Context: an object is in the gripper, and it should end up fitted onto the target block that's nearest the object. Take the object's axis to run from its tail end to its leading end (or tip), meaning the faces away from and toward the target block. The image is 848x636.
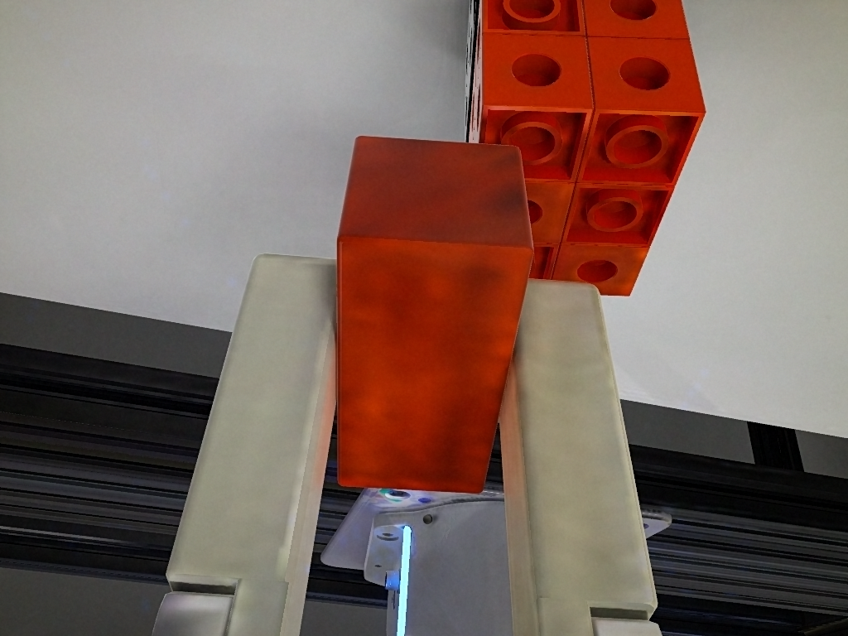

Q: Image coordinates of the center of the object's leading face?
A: (425, 276)
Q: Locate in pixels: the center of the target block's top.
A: (567, 215)
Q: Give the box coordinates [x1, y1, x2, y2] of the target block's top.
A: [463, 103, 709, 297]
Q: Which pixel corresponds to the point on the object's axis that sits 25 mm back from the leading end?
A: (421, 369)
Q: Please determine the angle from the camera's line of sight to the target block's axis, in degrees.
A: 50 degrees
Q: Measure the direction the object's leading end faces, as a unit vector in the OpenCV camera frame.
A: [0.02, -0.67, 0.74]
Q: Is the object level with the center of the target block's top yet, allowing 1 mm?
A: No
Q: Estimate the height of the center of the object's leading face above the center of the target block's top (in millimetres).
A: 15.2 mm
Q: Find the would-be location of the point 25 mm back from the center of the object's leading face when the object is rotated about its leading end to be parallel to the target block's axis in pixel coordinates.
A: (419, 391)
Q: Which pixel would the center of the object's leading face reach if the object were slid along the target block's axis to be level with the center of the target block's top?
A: (427, 215)
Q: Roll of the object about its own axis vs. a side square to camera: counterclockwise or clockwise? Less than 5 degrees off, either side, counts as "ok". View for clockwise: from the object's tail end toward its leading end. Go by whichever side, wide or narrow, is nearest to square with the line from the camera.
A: ok
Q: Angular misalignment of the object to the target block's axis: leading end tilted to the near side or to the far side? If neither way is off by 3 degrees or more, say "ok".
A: Far side
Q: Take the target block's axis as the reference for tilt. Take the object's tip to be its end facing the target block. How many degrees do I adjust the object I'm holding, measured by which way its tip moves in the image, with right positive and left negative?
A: 2°
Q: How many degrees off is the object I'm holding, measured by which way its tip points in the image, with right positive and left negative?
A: -2°
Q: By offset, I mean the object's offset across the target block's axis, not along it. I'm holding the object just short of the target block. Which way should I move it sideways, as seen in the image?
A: Right.
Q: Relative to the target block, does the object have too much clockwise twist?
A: Yes.
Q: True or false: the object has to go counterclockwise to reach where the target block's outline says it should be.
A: True.
